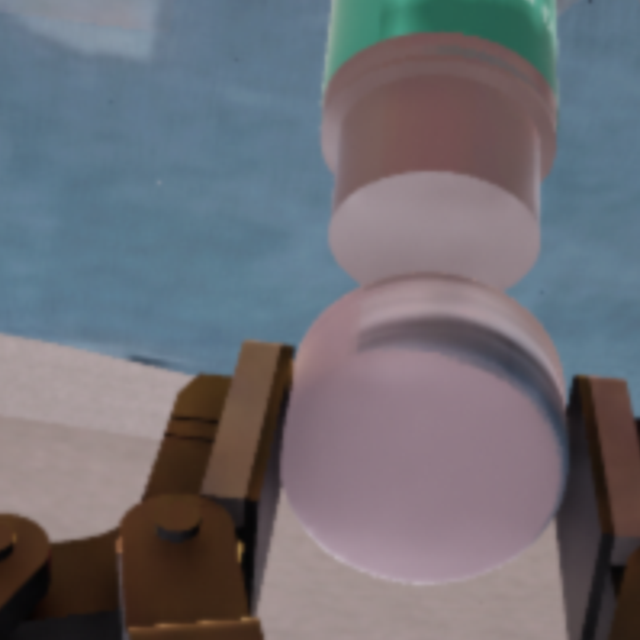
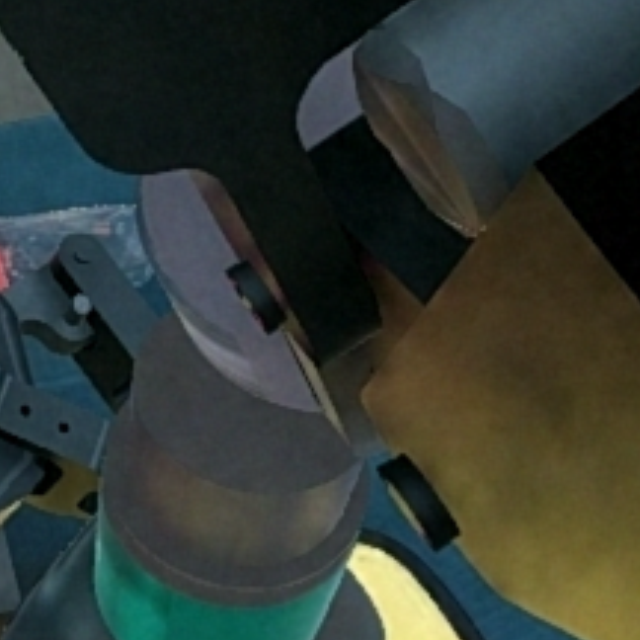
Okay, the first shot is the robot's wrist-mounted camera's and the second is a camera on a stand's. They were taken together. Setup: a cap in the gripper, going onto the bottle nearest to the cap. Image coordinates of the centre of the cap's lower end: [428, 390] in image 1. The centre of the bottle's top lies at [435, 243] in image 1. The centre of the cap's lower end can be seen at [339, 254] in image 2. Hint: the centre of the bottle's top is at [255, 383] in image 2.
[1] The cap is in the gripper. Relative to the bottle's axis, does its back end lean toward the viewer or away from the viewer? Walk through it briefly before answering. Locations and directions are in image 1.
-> If it were straight, the cap would be seen about 57° from end-on
It's seen about 33° from end-on
Its back end leans 57 - 33 = 24° toward the viewer, so its leading end points away from the viewer
=> Toward
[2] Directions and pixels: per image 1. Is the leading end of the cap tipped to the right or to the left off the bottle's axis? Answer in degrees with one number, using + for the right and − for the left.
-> 0
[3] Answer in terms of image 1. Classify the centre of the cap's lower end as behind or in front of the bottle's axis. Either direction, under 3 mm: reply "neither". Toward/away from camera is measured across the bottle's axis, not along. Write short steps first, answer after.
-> Image 1: leading end at [428, 390], bottle at [435, 243]
Image 2: leading end at [339, 254], bottle at [255, 383]
Let g be the gap along the axis, d the offset away from image 1's camera, and s the offset to the right in image 1
s ≈ 0.2 mm
In image 1 it looks 21.2 mm out along the axis: 0.78 g + 0.62 d = 21.2
In image 2 it looks 5.4 mm across the axis (right is positive): 0.68 d - 0.73 s = 5.4
Solving: g = 20.7 mm, d = 8.2 mm
=> Behind
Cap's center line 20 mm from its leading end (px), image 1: [424, 473]
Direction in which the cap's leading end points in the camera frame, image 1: [0.00, -0.45, 0.89]
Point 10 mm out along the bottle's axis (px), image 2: [268, 336]
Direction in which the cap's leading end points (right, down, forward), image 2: [0.34, 0.44, 0.83]
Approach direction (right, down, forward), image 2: [-0.02, 0.64, 0.77]
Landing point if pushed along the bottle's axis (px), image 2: [306, 358]
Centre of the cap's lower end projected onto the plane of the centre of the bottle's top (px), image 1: [434, 276]
